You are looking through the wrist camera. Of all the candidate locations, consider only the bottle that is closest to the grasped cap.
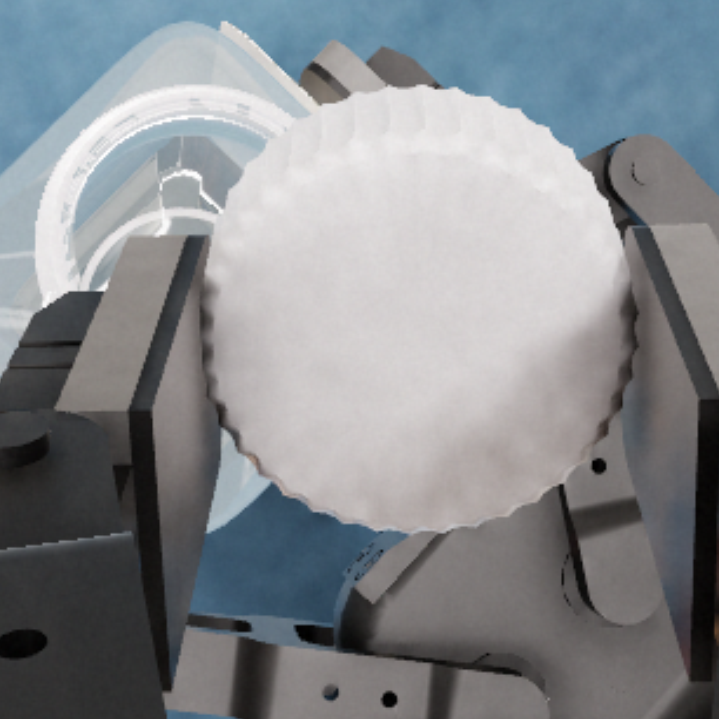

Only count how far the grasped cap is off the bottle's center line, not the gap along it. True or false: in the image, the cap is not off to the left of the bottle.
True

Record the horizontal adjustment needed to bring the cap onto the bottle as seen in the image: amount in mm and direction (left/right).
18.3 mm left

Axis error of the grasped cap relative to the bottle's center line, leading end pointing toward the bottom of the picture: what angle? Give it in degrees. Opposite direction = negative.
-26

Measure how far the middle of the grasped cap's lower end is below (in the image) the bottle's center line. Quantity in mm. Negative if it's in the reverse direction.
+7.4

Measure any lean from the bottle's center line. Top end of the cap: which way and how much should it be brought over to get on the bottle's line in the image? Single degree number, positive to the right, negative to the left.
6°
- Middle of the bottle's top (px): [200, 232]
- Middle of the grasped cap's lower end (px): [414, 280]
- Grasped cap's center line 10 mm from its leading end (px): [416, 326]
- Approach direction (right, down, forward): [-0.13, 0.13, 0.98]
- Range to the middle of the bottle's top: 19.7 cm
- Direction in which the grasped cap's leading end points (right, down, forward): [-0.01, -0.32, 0.95]
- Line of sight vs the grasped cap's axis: 23°
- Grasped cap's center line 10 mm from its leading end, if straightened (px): [431, 273]
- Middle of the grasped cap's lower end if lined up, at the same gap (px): [208, 194]
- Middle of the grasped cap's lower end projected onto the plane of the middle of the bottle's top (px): [367, 301]
